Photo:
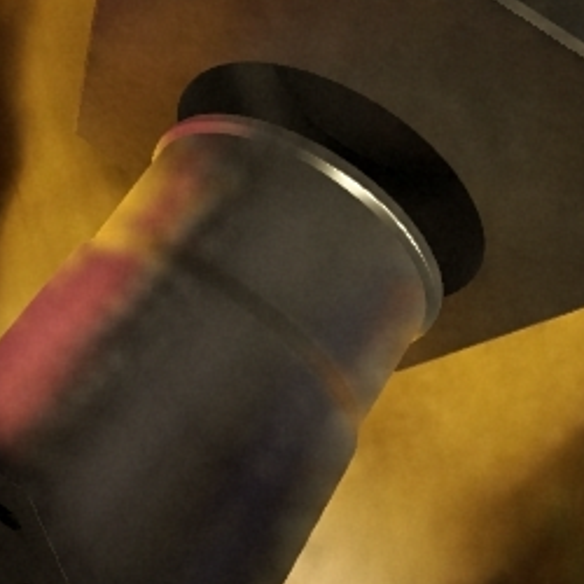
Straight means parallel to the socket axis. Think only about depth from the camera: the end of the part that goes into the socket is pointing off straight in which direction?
Away from the camera

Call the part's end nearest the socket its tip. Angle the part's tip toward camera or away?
toward

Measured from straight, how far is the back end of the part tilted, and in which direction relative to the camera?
2°, toward the camera

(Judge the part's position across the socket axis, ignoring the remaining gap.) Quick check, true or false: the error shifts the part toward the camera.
False

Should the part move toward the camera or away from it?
toward

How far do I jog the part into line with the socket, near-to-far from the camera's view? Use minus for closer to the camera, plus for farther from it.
-2.5 mm
